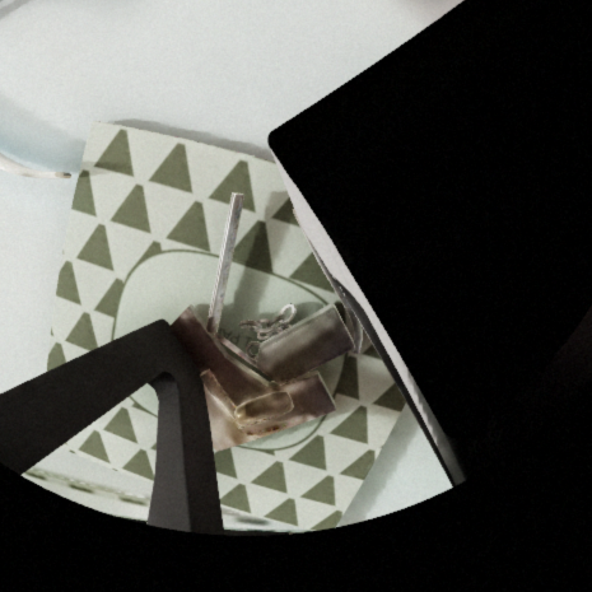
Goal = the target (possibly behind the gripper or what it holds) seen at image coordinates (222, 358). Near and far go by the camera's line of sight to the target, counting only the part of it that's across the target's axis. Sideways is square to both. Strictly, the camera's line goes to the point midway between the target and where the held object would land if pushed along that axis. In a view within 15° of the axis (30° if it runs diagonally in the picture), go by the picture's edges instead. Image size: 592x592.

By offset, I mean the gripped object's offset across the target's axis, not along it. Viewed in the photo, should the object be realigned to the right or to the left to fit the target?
Left

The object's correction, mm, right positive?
-5.9 mm
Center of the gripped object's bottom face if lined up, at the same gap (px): [221, 359]
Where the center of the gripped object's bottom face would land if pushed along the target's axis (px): [256, 339]

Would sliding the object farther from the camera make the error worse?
No

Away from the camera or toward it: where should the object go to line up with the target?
Away from it
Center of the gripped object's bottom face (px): [256, 340]
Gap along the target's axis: 0.8 mm
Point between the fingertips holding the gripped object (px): [249, 299]
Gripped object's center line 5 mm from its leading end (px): [253, 349]
